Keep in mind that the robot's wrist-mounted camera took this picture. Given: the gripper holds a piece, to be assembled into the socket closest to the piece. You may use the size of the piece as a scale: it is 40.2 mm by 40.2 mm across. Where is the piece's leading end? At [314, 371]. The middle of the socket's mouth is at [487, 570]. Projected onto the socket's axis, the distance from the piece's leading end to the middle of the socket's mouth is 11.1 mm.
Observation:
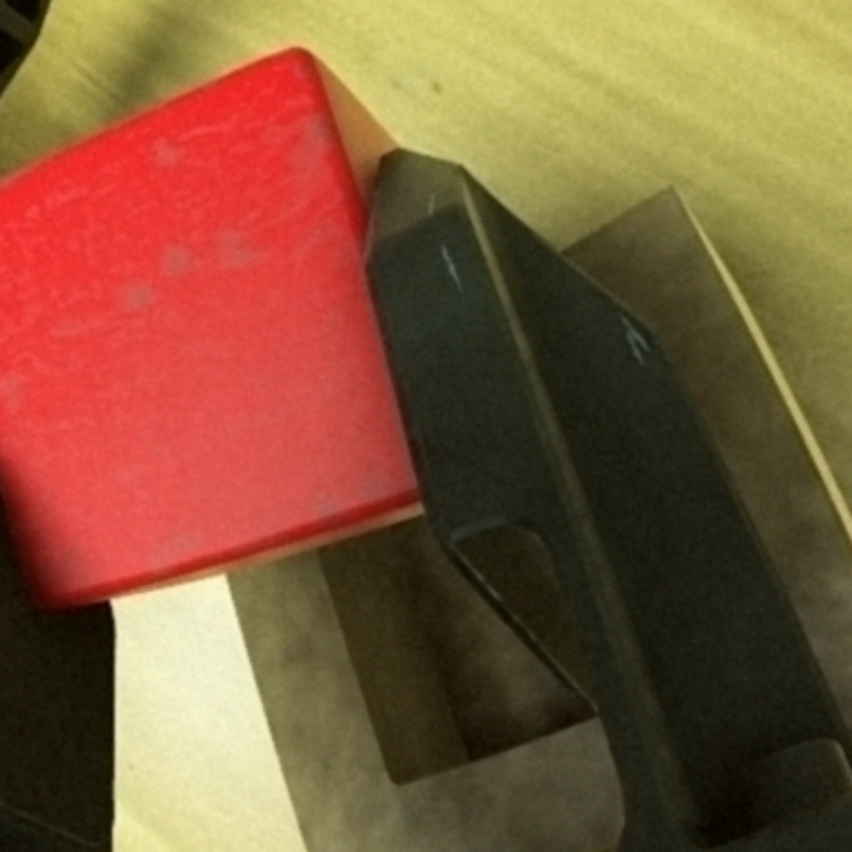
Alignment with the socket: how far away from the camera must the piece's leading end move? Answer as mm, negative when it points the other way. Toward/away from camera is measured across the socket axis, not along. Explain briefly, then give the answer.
Leading end at [314, 371], socket at [487, 570]
Gap along the axis ≈ 11.1 mm
Pushed straight in, it lands at [360, 390]
Its miss has a component of 171.1 px away from the camera
Scale that way ≈ 7.29 px/mm
Offset = 171.1 / 7.29 = 23.5 mm
Answer: -23.5

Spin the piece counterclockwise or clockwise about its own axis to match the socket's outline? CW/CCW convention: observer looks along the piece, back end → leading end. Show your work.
Across its leading end, its midline runs from [268, 219] to [364, 532]
Matched to the socket, that would run from [255, 225] to [380, 527]
So it's rolled about 6° clockwise
Answer: Counterclockwise

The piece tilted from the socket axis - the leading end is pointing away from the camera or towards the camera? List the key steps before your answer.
If it were straight, the piece would be seen about 35° from end-on
It's seen about 20° from end-on
Its back end leans 35 - 20 = 15° towards the camera, so its leading end points away from the camera
Answer: Away

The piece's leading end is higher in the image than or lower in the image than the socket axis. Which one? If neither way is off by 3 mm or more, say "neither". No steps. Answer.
Higher

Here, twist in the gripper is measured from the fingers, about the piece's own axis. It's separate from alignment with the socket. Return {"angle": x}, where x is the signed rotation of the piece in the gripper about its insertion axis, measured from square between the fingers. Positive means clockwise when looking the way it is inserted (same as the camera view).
{"angle": 5}

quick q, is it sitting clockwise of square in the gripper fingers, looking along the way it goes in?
yes

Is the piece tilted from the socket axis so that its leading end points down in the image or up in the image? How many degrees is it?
5° up

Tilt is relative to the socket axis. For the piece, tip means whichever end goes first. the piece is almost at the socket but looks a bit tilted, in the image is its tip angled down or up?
its tip is angled up.

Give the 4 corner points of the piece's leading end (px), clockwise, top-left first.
[132, 275], [417, 158], [528, 478], [214, 577]

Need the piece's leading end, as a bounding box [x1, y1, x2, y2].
[132, 158, 528, 577]

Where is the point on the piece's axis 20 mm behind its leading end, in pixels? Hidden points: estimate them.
[249, 355]

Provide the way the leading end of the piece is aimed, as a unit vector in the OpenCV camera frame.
[0.30, 0.21, 0.93]

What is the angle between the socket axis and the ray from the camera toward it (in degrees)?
23

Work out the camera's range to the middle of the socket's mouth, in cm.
12.4 cm

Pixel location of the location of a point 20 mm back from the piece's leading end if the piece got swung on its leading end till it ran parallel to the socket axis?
[213, 329]
